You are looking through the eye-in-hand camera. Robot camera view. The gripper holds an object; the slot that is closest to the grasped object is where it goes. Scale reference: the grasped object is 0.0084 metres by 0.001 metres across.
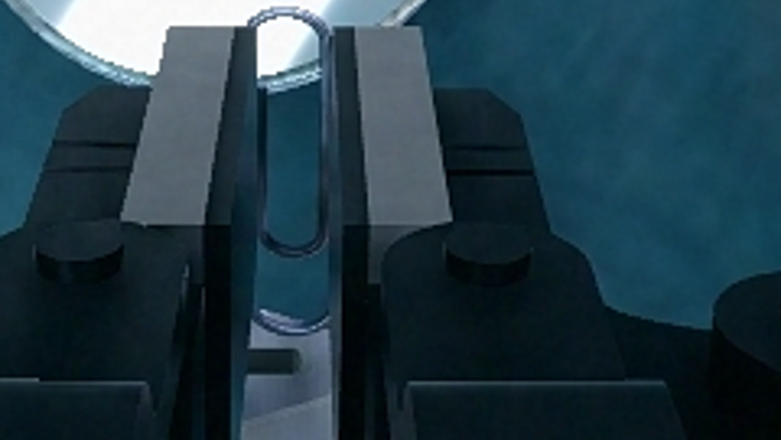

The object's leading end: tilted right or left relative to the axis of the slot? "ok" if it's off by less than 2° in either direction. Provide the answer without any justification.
ok
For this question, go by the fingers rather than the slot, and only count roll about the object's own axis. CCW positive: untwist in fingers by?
+6°
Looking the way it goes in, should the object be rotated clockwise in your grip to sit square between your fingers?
No
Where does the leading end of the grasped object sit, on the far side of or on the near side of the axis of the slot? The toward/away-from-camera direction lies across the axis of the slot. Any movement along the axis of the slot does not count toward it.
far side
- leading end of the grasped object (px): [291, 335]
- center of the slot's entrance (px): [230, 360]
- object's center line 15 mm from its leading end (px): [291, 167]
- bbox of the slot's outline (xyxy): [157, 348, 301, 373]
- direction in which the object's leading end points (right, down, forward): [-0.02, 0.94, 0.34]
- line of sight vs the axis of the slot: 60°
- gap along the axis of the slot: 1.3 mm
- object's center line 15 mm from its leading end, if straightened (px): [292, 166]
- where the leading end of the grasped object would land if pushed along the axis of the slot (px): [291, 350]
